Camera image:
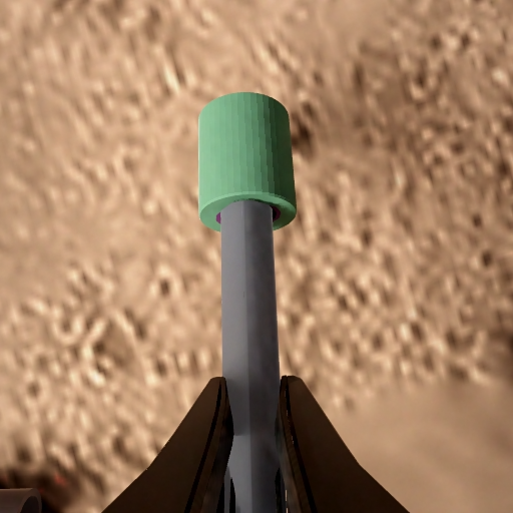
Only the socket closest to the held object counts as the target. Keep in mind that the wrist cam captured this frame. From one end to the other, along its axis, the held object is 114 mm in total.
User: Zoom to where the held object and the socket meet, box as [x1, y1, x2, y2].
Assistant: [120, 130, 410, 420]
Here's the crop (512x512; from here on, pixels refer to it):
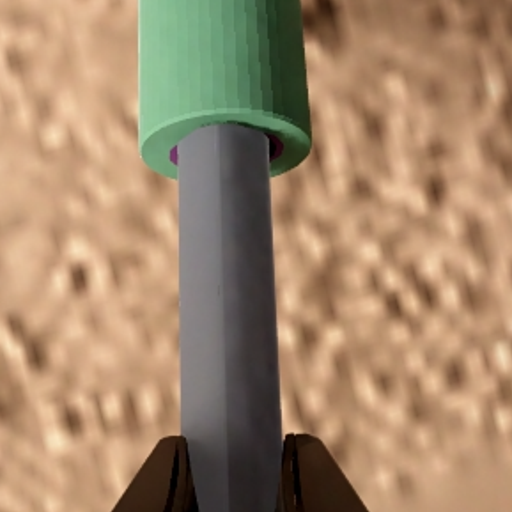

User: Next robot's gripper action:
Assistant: Move the held object 4.0 mm away from the camera. Then push it straight in.

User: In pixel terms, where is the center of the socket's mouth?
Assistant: (226, 152)

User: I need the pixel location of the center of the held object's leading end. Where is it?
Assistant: (222, 144)

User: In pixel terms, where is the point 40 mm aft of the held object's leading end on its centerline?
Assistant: (231, 446)

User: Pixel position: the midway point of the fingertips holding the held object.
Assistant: (232, 481)

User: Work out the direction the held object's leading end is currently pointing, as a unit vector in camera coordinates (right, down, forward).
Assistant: [-0.03, -0.95, 0.32]

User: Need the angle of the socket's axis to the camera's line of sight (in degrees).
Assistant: 65°

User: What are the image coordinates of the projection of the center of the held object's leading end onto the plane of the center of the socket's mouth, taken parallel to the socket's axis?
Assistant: (222, 140)

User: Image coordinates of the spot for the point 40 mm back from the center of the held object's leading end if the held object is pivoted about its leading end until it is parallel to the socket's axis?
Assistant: (236, 446)

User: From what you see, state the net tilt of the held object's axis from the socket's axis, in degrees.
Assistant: 1°
